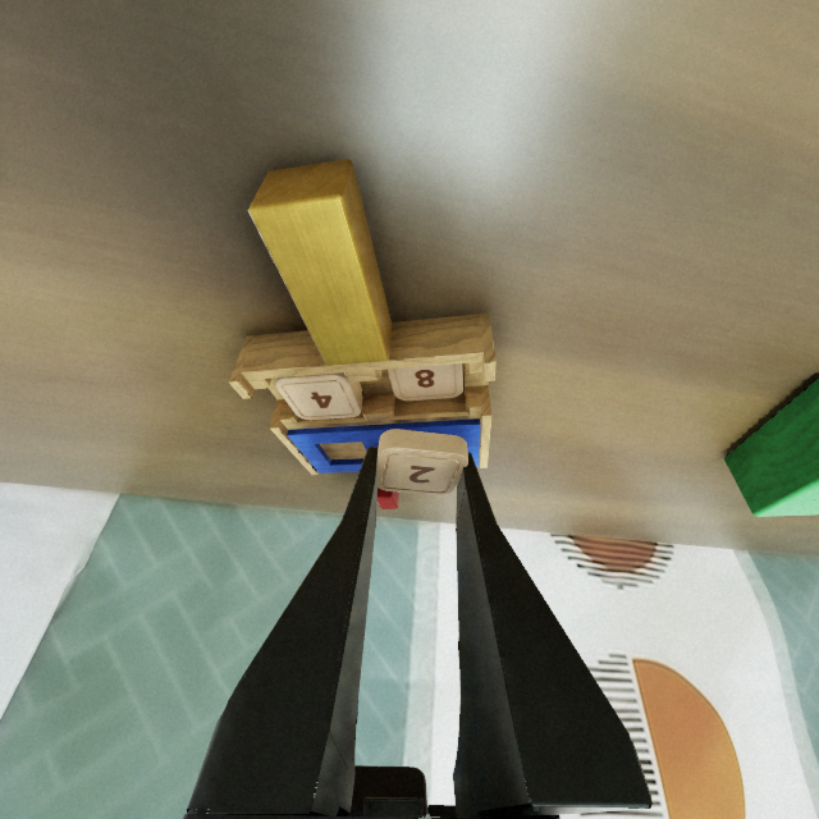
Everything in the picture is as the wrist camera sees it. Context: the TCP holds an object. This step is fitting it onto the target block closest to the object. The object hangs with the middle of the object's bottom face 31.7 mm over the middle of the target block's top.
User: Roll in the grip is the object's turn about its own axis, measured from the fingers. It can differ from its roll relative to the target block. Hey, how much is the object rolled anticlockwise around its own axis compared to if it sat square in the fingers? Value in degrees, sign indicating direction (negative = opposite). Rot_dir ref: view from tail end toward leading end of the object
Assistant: -6
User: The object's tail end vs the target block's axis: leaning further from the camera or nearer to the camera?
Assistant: Nearer
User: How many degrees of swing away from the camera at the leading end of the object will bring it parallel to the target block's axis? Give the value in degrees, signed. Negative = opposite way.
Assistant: -5
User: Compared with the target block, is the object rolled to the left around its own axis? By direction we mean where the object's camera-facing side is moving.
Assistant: No
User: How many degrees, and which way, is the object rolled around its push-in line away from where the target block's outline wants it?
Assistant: 17° clockwise.
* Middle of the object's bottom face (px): (419, 455)
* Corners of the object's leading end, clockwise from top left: (381, 426), (470, 436), (449, 478), (374, 471)
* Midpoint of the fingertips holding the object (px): (418, 475)
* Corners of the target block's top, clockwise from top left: (382, 357), (462, 350), (463, 398), (396, 402)
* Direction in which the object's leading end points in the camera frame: [0.02, -0.77, 0.63]
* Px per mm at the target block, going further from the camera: 1.6
